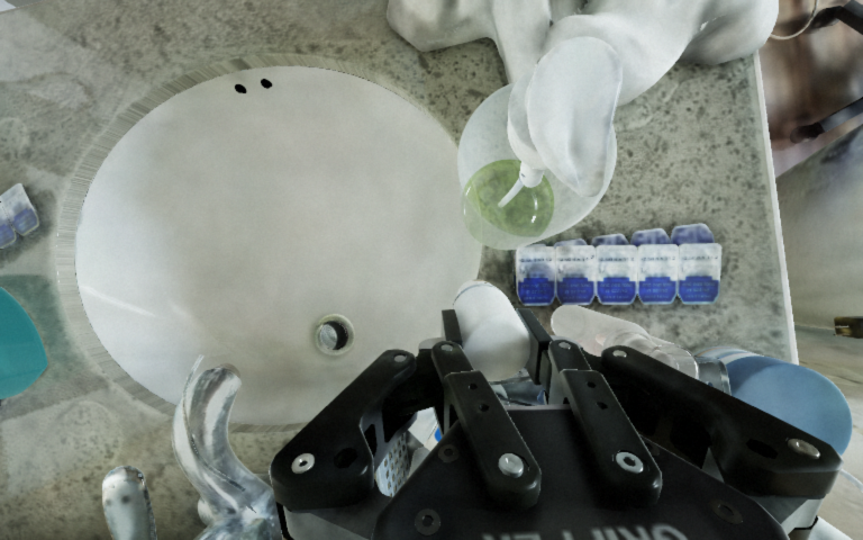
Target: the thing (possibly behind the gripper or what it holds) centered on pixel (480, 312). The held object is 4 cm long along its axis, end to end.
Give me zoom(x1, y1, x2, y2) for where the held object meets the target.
zoom(420, 240, 540, 360)
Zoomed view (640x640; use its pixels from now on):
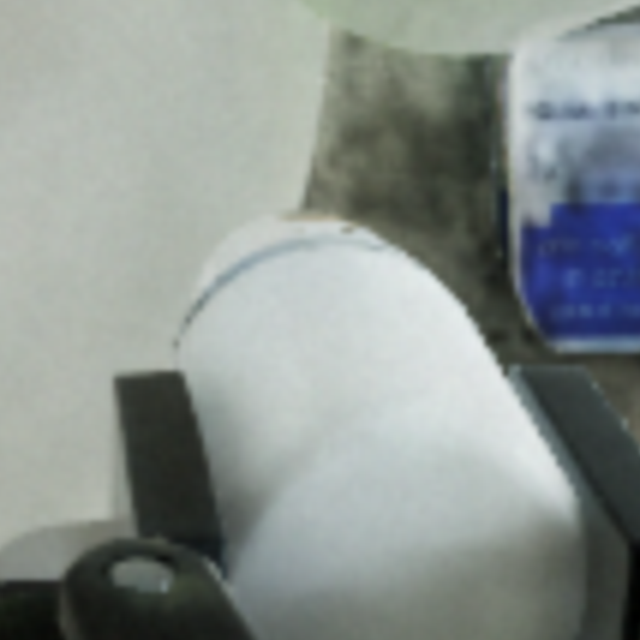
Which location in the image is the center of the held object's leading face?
[324, 395]
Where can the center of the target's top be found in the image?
[322, 389]
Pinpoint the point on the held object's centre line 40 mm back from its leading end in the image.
[399, 598]
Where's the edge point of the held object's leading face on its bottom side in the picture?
[316, 538]
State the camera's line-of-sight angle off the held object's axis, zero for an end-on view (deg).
27°
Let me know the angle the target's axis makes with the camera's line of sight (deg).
8°
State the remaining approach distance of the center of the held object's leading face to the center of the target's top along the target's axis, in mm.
Can't tell exactly when looking along the axis: about 0 to 15 mm. A side view would help.
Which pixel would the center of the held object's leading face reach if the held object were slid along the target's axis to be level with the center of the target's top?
[322, 388]
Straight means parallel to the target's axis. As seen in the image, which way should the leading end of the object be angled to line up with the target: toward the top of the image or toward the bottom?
bottom
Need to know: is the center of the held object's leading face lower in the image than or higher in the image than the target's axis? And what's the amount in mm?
Higher, 0.1 mm
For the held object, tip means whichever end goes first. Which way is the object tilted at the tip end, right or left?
Left
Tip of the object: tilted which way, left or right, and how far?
7° to the left
